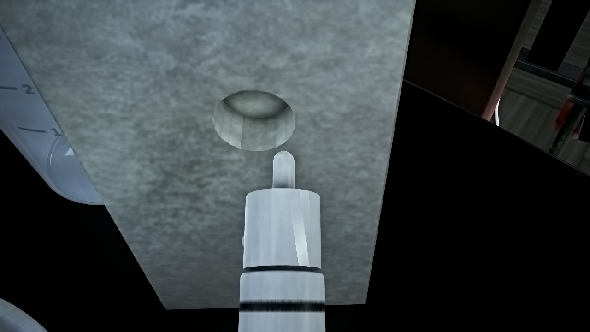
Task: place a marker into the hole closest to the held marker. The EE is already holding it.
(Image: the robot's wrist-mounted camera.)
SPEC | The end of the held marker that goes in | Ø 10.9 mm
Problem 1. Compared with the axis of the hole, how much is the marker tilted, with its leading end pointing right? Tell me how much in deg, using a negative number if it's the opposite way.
-1
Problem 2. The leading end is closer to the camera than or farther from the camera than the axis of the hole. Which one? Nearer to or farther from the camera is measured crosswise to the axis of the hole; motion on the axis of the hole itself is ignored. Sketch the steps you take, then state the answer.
Leading end at (283, 151), hole at (254, 122)
Gap along the axis ≈ 16.5 mm
Pushed straight in, it lands at (284, 84)
Its miss has a component of 39.9 px closer to the camera
Scale that way ≈ 4.16 px/mm
Offset = 39.9 / 4.16 = 9.6 mm
=> closer
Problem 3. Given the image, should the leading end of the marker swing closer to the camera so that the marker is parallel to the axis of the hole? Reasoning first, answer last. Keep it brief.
If it were straight, the marker would be seen about 46° from end-on
It's seen about 70° from end-on
Its tail end leans 70 - 46 = 24° farther from the camera, so its leading end points closer to the camera
=> no
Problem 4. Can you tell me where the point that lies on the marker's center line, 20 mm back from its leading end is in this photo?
(282, 286)
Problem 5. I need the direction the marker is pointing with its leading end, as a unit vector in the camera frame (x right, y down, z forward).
[0.00, -0.95, 0.31]
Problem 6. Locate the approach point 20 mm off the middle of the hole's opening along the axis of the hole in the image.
(248, 205)
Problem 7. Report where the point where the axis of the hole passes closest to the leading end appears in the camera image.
(249, 189)
